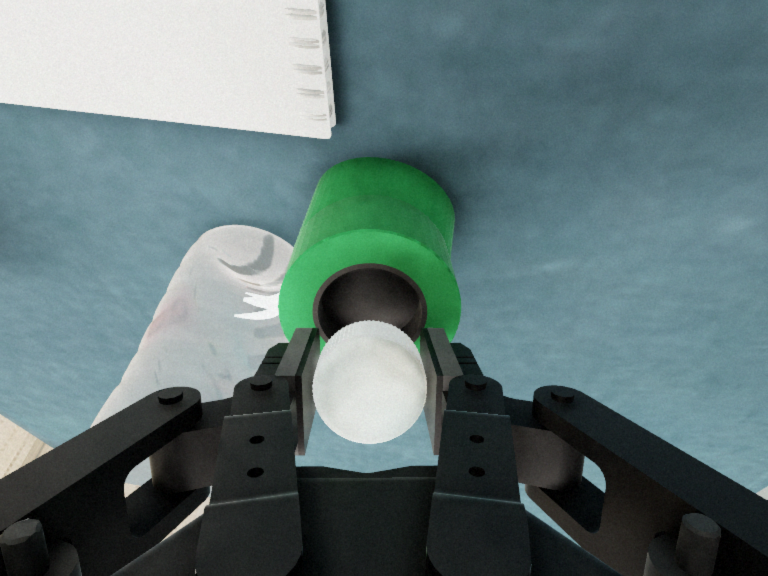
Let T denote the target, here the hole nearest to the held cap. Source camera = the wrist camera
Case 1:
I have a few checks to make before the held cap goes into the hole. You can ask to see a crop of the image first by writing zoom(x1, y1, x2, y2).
zoom(230, 210, 460, 440)
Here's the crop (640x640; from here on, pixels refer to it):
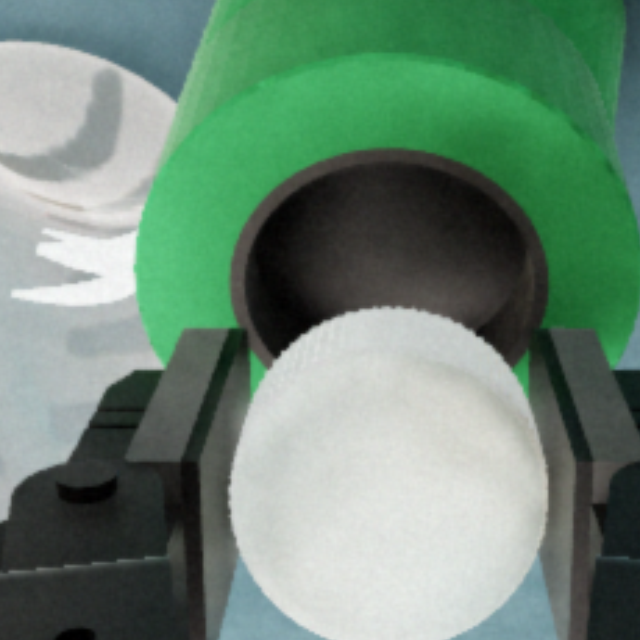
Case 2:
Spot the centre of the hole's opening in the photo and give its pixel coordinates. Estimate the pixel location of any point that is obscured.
(389, 290)
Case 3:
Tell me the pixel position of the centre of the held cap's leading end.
(390, 448)
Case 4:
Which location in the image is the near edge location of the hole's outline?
(391, 162)
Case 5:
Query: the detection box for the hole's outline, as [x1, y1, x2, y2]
[244, 162, 534, 406]
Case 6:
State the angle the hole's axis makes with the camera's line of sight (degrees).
32.9
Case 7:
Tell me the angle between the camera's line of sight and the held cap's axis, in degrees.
18.1
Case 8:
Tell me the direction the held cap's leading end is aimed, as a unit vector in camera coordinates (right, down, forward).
[-0.02, -0.15, 0.99]
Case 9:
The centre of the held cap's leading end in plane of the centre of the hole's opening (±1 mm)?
No
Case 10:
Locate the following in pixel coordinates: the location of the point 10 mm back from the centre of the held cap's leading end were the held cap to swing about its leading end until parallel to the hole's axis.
(389, 509)
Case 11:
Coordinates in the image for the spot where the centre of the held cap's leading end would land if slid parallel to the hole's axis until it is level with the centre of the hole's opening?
(391, 354)
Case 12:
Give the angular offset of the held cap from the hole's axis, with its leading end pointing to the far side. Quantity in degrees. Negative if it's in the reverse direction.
21.2
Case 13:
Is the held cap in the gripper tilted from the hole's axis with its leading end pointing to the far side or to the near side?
Far side
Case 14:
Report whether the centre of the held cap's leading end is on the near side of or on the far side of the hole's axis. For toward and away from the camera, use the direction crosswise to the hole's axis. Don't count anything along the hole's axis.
Far side
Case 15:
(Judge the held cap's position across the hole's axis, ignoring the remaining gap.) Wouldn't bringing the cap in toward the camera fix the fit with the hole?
Yes
